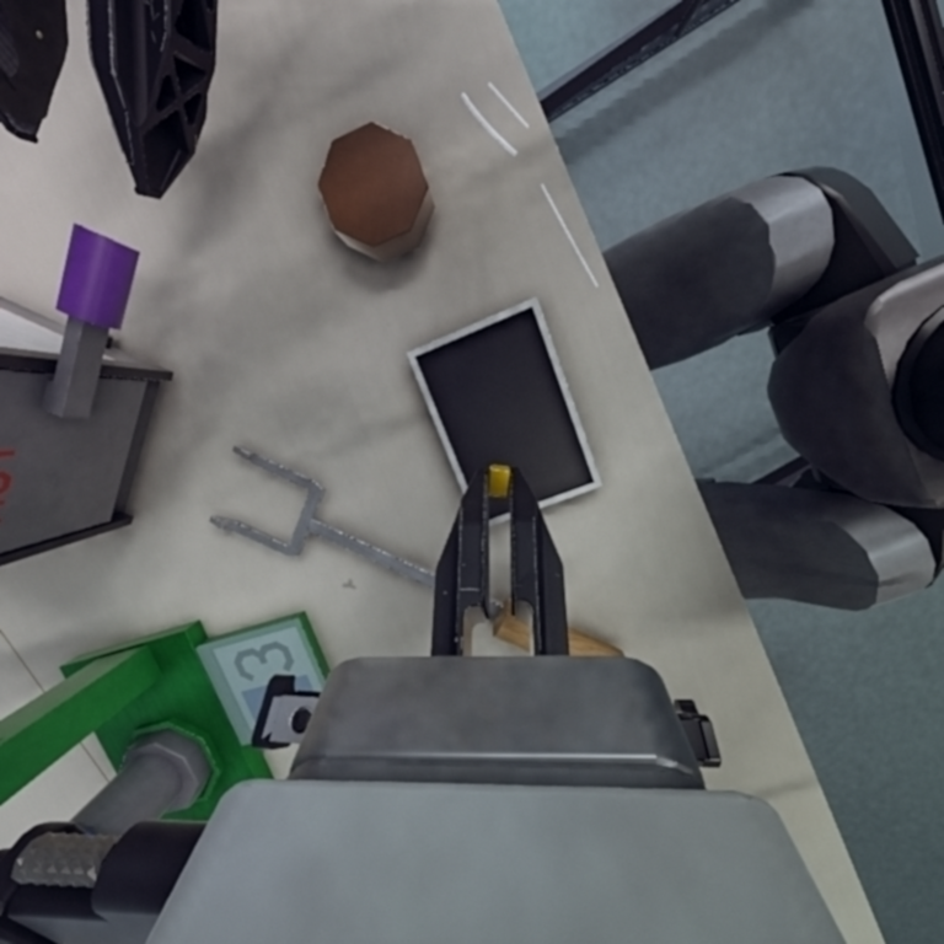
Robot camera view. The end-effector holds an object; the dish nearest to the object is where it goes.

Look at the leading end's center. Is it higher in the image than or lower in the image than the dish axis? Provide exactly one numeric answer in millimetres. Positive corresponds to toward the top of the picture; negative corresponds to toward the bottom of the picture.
-22.0
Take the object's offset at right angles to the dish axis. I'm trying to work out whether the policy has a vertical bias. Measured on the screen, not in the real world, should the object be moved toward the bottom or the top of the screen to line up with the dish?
Top
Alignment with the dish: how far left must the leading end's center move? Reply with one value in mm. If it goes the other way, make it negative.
-2.9
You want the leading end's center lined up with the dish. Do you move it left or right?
Right
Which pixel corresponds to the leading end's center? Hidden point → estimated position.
[499, 478]
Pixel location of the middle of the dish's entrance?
[505, 420]
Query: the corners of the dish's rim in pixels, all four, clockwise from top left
[413, 356], [532, 305], [595, 482], [481, 523]
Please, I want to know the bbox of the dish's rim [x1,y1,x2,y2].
[413, 305, 595, 523]
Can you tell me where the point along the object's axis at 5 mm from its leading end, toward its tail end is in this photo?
[498, 481]
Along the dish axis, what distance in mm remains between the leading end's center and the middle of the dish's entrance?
Can't tell exactly when looking along the axis: probably 24 to 43 mm. A look from the side would help.
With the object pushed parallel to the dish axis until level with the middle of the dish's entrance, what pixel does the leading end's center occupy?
[498, 466]
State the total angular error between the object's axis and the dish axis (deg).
1
